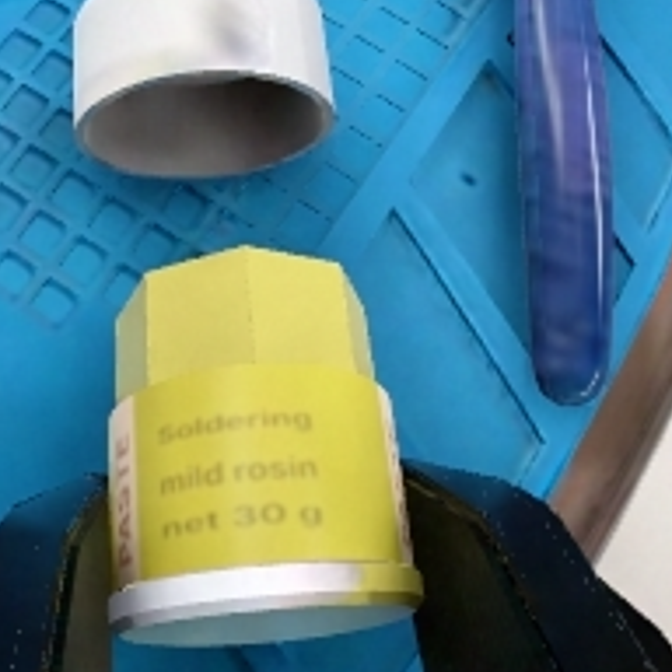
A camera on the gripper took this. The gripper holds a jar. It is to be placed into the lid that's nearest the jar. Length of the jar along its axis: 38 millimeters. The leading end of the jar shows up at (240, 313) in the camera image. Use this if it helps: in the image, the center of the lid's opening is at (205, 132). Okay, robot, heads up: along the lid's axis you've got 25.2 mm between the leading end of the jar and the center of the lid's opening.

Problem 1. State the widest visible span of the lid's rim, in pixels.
241
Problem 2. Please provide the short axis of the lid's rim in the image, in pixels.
99
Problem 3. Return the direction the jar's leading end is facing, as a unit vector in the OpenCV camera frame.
[-0.09, -0.91, 0.41]
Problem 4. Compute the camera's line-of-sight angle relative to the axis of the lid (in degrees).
66
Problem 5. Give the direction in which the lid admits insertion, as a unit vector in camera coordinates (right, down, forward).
[-0.09, -0.99, 0.14]
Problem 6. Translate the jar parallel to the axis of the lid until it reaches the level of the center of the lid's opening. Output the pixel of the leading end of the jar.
(224, 125)
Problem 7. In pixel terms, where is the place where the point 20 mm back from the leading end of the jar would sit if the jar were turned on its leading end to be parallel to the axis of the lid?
(254, 476)
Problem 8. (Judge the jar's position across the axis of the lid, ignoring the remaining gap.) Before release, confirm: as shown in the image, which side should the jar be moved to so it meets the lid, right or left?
Left
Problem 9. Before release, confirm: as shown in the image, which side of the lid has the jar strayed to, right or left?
Right
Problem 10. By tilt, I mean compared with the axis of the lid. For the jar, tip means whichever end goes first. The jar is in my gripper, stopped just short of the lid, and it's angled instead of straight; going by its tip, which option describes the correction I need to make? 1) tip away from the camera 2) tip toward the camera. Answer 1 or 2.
2
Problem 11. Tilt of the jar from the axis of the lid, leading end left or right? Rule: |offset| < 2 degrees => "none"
none
